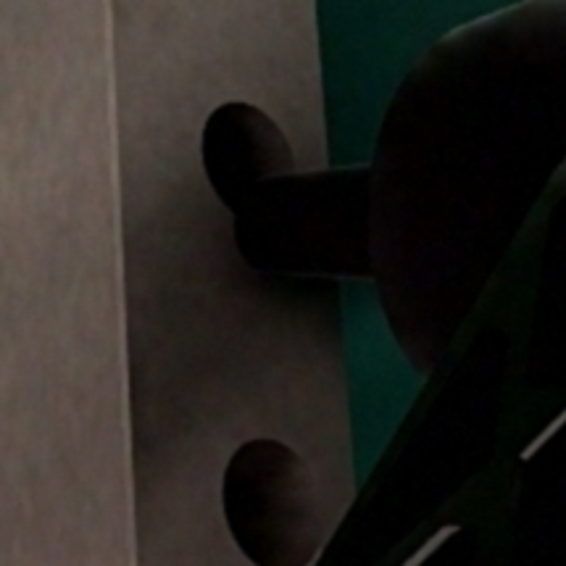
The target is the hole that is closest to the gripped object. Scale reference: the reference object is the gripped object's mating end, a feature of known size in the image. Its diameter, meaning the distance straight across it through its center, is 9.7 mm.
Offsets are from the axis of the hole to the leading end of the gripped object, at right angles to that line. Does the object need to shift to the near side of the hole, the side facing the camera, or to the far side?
far
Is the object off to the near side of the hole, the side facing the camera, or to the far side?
near
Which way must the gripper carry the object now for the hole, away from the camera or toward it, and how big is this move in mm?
Away from the camera, 2.3 mm.
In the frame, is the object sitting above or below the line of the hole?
Below
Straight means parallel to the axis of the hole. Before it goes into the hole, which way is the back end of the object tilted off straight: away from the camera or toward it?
The back end is tilted 8° toward the camera.
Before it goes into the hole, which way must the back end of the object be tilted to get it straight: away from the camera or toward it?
The back end must be tilted 8° away from the camera.
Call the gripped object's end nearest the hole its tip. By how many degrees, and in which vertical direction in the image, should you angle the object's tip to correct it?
14° down
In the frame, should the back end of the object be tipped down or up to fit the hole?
up
